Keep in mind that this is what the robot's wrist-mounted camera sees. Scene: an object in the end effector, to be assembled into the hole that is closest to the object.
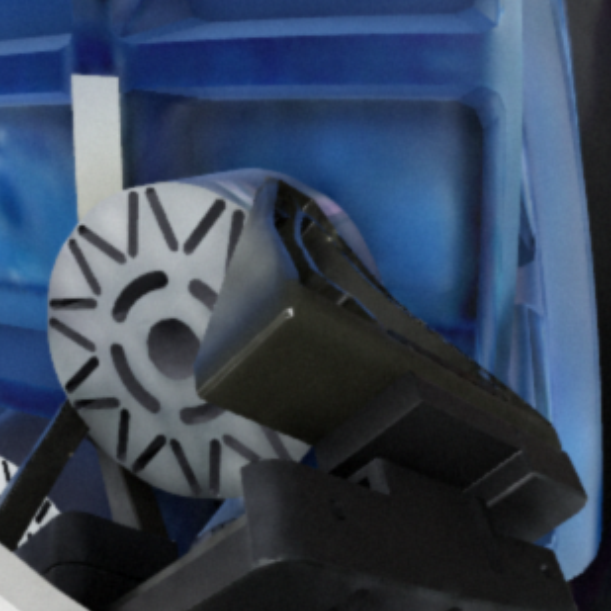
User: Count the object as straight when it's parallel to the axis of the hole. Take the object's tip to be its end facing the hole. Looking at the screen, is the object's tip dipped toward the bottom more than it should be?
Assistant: Yes
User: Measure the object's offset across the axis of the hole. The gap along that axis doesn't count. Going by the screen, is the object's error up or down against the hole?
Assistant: The error is down on the screen.
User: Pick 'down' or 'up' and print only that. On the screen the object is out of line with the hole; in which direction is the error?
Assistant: down
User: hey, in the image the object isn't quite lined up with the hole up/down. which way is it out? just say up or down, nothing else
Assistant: down
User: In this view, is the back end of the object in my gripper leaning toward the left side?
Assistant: Yes
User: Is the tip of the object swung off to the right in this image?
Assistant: Yes.
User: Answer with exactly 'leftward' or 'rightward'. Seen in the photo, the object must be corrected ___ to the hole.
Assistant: rightward
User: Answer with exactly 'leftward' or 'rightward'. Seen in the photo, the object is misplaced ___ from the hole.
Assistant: leftward
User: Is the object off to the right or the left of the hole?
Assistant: It's off to the left.
